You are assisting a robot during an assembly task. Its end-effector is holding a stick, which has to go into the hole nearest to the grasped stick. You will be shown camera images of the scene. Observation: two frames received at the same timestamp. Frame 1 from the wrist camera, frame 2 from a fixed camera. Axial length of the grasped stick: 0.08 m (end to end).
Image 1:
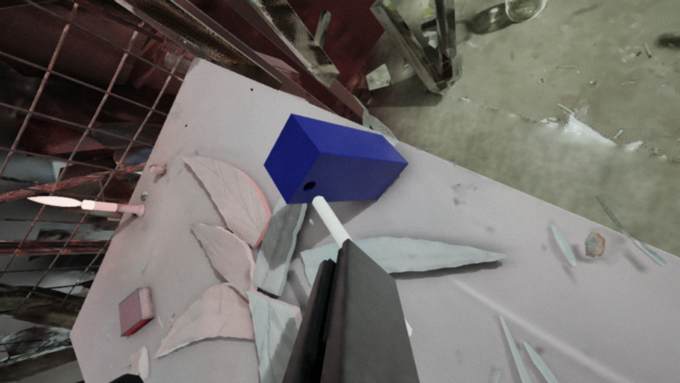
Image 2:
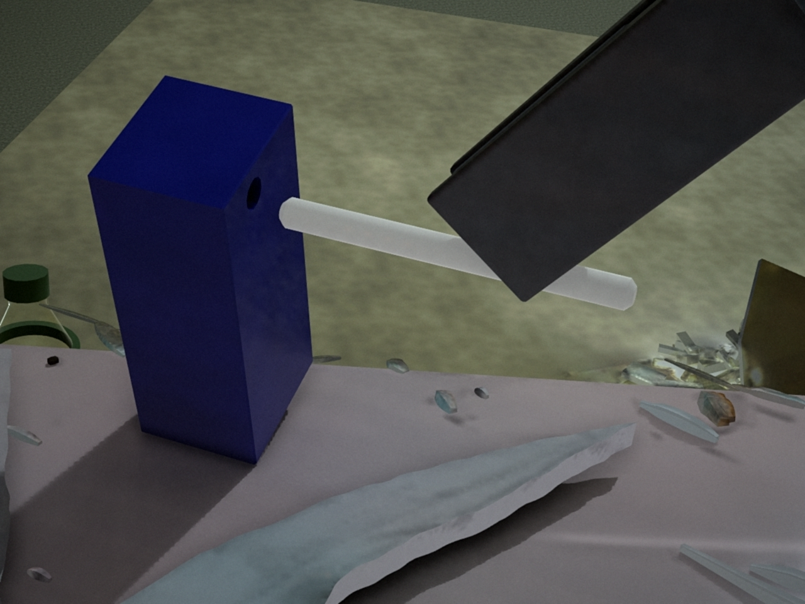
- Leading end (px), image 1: [316, 198]
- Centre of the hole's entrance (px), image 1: [309, 186]
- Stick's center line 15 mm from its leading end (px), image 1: [330, 219]
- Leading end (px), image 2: [282, 211]
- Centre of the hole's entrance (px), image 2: [254, 193]
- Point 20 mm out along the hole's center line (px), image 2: [337, 214]
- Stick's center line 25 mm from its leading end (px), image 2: [387, 236]
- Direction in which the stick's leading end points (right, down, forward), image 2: [-0.94, -0.24, 0.26]
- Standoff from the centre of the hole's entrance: 7.6 mm
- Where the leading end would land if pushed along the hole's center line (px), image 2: [251, 203]
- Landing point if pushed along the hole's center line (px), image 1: [309, 188]
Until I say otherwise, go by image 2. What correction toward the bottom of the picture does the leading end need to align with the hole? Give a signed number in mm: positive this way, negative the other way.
-2.2
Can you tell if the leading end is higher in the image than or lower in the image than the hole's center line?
Lower
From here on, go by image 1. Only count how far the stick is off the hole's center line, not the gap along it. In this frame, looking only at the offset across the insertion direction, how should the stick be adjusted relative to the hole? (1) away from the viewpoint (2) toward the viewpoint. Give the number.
2
